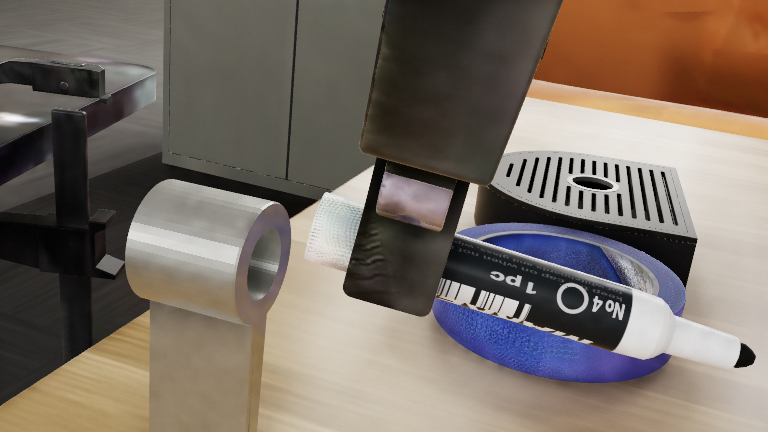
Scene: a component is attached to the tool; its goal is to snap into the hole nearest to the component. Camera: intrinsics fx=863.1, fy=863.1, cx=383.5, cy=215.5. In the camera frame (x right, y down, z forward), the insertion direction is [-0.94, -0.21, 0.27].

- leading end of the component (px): [315, 225]
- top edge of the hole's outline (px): [273, 228]
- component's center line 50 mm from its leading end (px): [502, 283]
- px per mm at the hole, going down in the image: 3.7
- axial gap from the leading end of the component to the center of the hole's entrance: 14.6 mm
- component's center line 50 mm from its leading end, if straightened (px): [506, 269]
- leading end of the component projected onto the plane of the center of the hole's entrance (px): [263, 213]
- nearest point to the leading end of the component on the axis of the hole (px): [314, 276]
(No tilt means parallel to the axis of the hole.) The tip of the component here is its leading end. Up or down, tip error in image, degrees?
Up 4°
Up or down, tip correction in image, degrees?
Down 4°
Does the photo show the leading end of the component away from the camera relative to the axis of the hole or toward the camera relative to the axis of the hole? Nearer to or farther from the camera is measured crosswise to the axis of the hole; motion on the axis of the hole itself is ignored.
toward
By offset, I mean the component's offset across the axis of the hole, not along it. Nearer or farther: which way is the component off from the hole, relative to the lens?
Nearer
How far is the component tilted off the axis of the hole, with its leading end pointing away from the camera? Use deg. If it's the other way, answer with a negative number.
-15
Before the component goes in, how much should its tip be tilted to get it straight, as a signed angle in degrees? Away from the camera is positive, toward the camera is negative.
+15°
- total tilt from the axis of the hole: 16°
